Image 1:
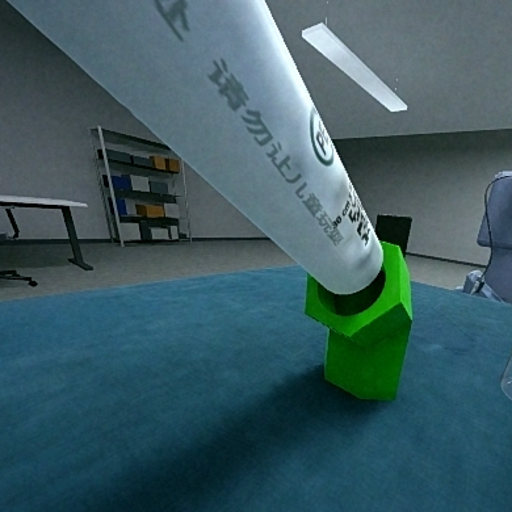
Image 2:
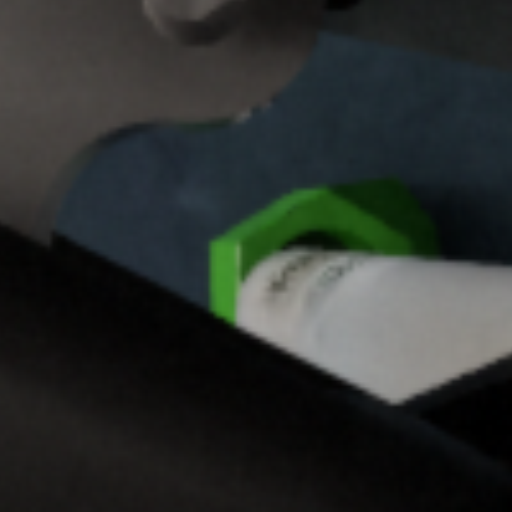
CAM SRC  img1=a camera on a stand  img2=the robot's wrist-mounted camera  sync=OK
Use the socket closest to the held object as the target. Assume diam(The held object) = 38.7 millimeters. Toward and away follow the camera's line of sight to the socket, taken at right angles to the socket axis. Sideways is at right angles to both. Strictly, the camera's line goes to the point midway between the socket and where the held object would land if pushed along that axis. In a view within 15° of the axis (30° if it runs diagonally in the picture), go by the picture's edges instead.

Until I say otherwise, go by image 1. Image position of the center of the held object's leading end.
x=349, y=262
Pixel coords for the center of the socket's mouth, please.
x=349, y=281
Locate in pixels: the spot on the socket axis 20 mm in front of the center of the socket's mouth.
x=334, y=263
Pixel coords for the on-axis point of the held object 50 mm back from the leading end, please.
x=302, y=200
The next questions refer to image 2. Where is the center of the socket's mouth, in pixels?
x=327, y=295
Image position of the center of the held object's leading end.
x=298, y=314
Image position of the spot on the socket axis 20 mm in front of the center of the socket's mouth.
x=350, y=298
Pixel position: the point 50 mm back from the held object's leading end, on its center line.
x=353, y=329
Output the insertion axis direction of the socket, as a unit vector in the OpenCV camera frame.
[-0.30, -0.06, 0.95]
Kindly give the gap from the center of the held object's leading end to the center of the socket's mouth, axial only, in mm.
0.7 mm
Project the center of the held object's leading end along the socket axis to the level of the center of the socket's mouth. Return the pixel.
x=298, y=314
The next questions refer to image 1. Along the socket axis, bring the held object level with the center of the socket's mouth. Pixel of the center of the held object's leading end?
x=350, y=263
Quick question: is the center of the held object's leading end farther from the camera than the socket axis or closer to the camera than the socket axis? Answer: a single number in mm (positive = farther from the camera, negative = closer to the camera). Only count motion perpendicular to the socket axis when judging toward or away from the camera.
8.7
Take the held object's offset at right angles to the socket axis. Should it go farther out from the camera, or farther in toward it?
Farther in toward the camera, 8.7 mm.
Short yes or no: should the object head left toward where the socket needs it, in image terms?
Yes
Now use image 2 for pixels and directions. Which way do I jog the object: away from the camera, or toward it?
away
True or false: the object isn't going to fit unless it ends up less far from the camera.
False
